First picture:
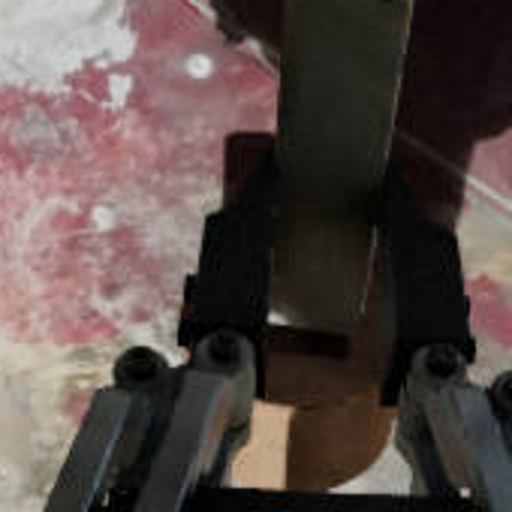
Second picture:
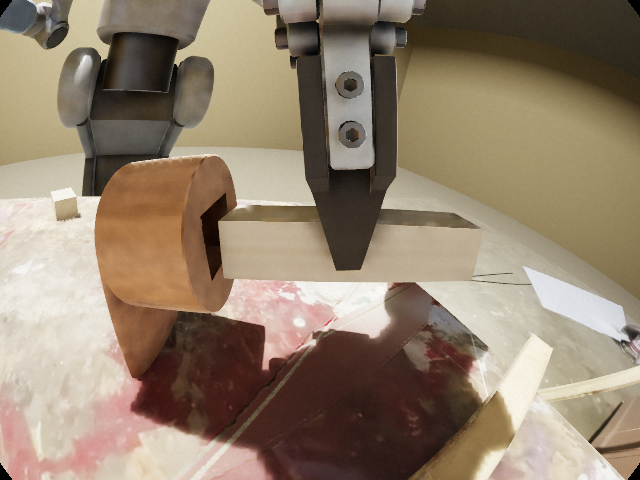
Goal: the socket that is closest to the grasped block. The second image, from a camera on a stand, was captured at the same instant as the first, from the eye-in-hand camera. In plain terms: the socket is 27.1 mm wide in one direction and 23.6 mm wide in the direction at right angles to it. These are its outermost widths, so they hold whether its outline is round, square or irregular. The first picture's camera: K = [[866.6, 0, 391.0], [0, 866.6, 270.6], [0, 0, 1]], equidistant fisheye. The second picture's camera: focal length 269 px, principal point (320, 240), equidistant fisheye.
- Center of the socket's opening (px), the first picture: (295, 319)
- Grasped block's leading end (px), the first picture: (317, 303)
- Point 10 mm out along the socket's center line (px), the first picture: (297, 289)
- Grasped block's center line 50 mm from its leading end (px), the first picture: (337, 125)
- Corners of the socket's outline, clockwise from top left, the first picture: (247, 282), (351, 292), (347, 358), (234, 348)
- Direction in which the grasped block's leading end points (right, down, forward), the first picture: [-0.13, 0.76, 0.64]
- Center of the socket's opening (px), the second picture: (218, 233)
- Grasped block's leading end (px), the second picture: (230, 238)
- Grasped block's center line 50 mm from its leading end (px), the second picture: (377, 242)
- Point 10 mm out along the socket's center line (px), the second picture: (244, 233)
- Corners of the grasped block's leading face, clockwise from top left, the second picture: (217, 220), (238, 204), (241, 252), (223, 278)
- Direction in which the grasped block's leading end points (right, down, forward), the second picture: [-1.00, -0.02, -0.03]
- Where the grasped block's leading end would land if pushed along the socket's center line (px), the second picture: (213, 238)
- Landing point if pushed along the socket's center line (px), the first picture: (316, 322)
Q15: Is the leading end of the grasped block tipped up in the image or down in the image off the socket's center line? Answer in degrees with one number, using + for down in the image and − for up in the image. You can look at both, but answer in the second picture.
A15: -1.0
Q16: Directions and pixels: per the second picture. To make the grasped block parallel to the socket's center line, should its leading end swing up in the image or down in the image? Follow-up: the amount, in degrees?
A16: Down, 1.0°
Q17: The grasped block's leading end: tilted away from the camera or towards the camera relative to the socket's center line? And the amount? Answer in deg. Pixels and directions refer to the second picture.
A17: Away, 0.4°
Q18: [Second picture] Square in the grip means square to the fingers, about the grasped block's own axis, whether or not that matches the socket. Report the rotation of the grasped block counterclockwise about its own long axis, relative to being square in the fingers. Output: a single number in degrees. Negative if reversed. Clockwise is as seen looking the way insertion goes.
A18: -9.4
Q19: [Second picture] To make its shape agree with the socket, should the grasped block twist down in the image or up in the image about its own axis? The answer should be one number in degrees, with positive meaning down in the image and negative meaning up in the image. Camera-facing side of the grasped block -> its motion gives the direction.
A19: 6.1
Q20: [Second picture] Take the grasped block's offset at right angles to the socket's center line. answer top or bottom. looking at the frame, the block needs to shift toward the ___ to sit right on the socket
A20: top
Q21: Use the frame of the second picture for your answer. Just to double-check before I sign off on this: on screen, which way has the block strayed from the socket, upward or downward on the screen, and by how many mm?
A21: Downward, 2 mm
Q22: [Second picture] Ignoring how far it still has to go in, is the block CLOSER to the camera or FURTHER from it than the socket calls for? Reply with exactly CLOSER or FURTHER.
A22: CLOSER
